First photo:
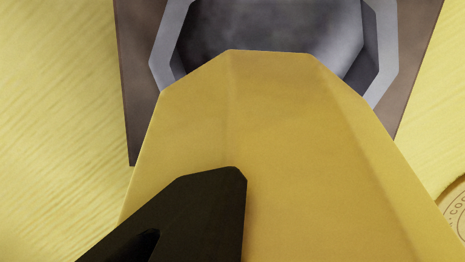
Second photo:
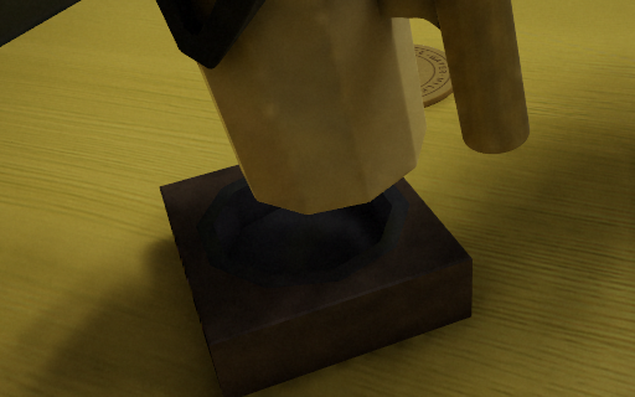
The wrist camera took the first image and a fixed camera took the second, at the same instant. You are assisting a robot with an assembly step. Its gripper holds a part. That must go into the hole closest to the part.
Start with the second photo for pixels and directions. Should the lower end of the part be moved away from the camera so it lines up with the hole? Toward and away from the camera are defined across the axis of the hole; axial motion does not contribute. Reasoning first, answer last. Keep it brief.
The second photo: leading end at x=333, y=151, hole at x=302, y=215
The first photo: leading end at x=257, y=155, hole at x=275, y=67
Let g be the gap along the axis, d the offset away from the second photo's camera, and s the offset to the right in the second photo
s ≈ 17.4 mm
In the second photo it looks 24.9 mm out along the axis: 0.8 g + 0.6 d - 0.02 s = 24.9
In the first photo it looks -13.1 mm across the axis (right is positive): 0.84 d - 0.55 s = -13.1
Solving: g = 34.7 mm, d = -4.2 mm
So: Yes

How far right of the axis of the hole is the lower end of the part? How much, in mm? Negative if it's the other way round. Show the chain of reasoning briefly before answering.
Leading end at x=333, y=151, hole at x=302, y=215
Gap along the axis ≈ 34.6 mm
Pushed straight in, it lands at x=340, y=215
Its miss has a component of 38.1 px right
Scale that way ≈ 2.19 px/mm
Offset = 38.1 / 2.19 = 17.4 mm
So: 17.4

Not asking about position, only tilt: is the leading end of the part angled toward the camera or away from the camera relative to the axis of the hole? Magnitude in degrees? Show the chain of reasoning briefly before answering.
If it were straight, the part would be seen about 58° from end-on
It's seen about 54° from end-on
Its rear end leans 58 - 54 = 4° toward the camera, so its leading end points away from the camera
So: Away, 4 deg

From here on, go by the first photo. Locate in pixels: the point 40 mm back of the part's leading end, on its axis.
x=267, y=234

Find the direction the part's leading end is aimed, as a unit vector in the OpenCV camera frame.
[-0.02, -0.49, 0.87]

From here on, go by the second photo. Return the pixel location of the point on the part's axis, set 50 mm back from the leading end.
x=304, y=50

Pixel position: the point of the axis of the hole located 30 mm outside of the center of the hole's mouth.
x=293, y=160

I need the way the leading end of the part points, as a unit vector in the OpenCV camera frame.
[0.24, 0.74, 0.63]

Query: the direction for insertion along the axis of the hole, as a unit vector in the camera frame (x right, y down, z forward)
[0.11, 0.81, 0.58]

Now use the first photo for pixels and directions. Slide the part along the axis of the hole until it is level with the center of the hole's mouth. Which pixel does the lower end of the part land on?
x=250, y=100
